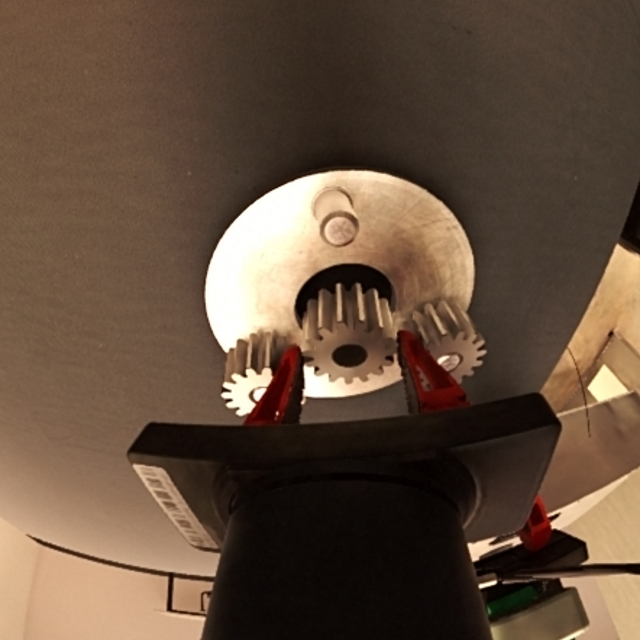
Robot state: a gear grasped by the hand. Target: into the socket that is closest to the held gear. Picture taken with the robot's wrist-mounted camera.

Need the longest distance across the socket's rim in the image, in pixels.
102 px

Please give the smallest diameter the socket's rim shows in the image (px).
81 px

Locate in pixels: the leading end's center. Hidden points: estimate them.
(347, 316)

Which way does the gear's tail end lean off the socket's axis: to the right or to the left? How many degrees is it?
left, 7°

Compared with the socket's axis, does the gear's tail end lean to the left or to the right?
left

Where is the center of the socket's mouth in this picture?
(346, 308)

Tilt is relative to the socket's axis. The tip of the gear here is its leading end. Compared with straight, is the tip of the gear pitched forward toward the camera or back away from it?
The tip is pitched forward toward the camera.

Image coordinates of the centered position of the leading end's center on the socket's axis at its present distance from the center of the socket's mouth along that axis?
(347, 313)

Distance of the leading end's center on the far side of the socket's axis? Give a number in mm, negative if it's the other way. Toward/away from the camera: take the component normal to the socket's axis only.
+2.2

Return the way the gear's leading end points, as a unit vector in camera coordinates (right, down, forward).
[-0.02, -0.58, 0.82]
